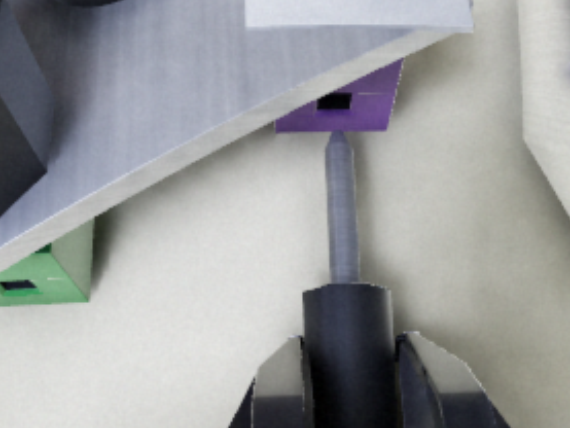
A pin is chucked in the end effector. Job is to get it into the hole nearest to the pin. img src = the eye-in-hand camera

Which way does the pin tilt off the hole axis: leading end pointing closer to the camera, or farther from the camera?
Closer
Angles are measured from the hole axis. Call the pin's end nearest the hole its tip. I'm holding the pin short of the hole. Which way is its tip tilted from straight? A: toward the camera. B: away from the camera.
A
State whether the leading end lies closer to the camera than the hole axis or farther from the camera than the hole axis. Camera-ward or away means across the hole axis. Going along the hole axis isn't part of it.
Closer
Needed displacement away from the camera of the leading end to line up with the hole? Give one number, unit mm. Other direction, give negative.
4.0
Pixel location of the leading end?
(337, 131)
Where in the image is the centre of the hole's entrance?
(334, 103)
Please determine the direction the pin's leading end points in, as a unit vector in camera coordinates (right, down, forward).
[-0.02, -0.98, 0.18]
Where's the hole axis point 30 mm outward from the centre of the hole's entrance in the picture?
(344, 254)
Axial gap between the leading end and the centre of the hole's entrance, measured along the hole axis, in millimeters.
8.4 mm
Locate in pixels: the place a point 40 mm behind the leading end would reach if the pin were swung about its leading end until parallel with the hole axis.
(351, 355)
